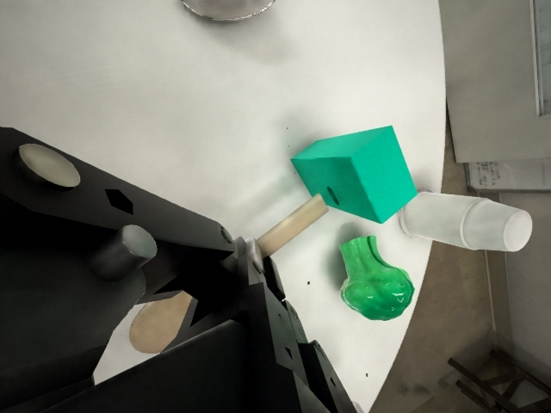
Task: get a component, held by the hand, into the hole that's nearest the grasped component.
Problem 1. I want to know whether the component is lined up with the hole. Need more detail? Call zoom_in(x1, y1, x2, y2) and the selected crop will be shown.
zoom_in(250, 170, 350, 270)
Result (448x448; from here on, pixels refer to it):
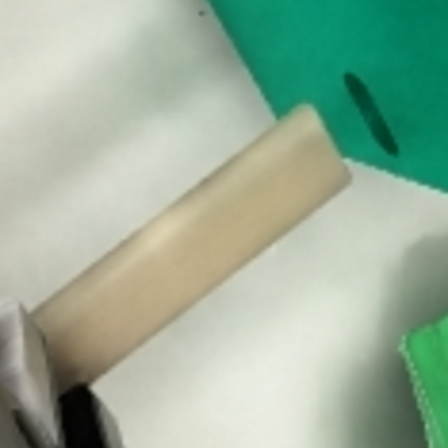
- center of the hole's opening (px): [371, 115]
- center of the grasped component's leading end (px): [330, 140]
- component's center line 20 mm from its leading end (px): [219, 228]
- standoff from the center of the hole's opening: 6.8 mm
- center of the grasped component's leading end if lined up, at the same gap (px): [334, 143]
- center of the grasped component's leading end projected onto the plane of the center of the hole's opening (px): [367, 112]
